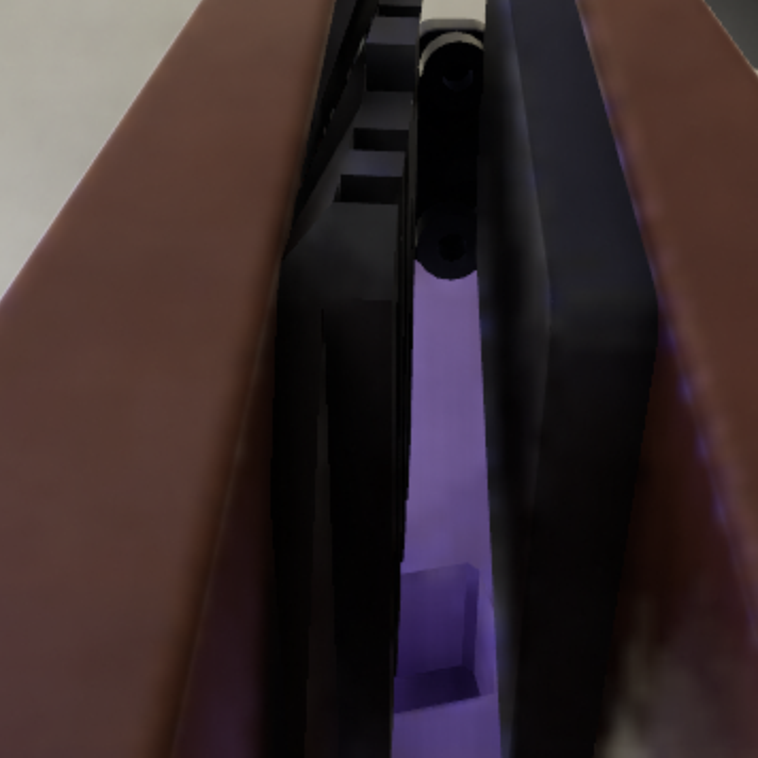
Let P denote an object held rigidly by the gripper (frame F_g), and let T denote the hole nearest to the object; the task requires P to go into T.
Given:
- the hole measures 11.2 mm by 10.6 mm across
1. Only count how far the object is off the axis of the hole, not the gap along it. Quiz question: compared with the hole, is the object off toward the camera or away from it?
Away from it
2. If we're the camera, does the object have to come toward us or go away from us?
toward us
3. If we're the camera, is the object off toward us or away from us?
away from us
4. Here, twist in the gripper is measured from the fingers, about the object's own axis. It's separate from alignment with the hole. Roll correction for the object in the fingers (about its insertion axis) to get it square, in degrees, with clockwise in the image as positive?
5°
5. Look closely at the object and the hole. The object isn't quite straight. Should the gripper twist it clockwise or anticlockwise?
anticlockwise
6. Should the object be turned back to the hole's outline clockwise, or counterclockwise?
counterclockwise
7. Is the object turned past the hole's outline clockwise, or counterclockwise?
clockwise
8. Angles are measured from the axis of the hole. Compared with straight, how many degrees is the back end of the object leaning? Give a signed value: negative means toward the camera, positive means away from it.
+3°
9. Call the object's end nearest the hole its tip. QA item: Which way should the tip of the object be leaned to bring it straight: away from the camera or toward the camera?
The tip should be leaned 3° away from the camera.
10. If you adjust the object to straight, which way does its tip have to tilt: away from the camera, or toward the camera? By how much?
Away from the camera, 3 degrees
